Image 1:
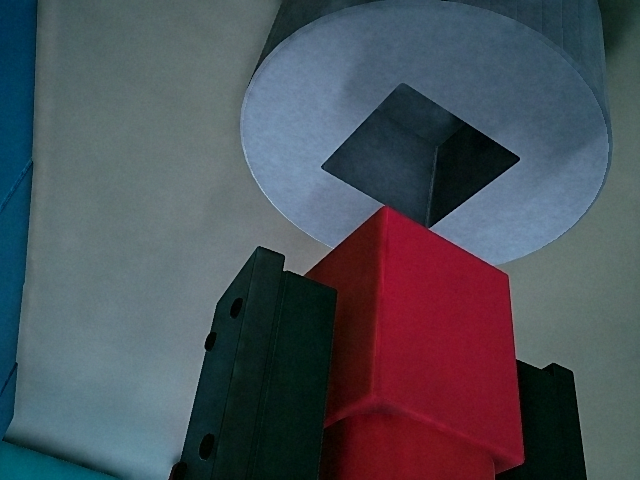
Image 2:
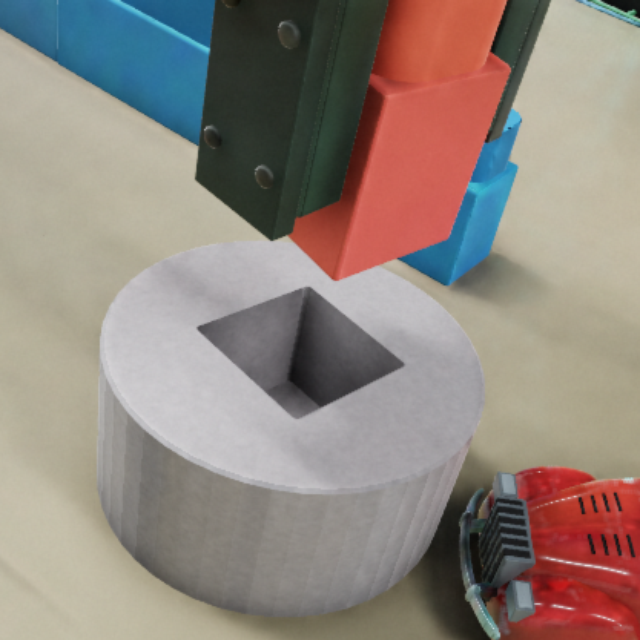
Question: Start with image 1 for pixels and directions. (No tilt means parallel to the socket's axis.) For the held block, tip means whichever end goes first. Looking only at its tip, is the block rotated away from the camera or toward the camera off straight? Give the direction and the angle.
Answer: Away from the camera, 2.9°

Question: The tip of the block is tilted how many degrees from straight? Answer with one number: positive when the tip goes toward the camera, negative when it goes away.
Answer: -2.9°

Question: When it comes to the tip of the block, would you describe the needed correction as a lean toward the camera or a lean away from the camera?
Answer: Toward

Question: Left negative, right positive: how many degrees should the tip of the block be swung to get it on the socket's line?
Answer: 5.0°

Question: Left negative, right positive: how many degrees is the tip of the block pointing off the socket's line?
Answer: -5.0°

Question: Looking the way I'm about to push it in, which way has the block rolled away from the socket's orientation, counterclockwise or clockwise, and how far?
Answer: Clockwise, 2.2°.

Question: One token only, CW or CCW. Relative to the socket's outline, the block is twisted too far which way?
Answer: CW

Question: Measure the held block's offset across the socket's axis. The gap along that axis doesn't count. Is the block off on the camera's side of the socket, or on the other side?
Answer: the camera's side

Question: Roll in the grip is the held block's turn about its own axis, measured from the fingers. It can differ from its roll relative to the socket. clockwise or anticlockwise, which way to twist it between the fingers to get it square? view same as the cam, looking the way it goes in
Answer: anticlockwise
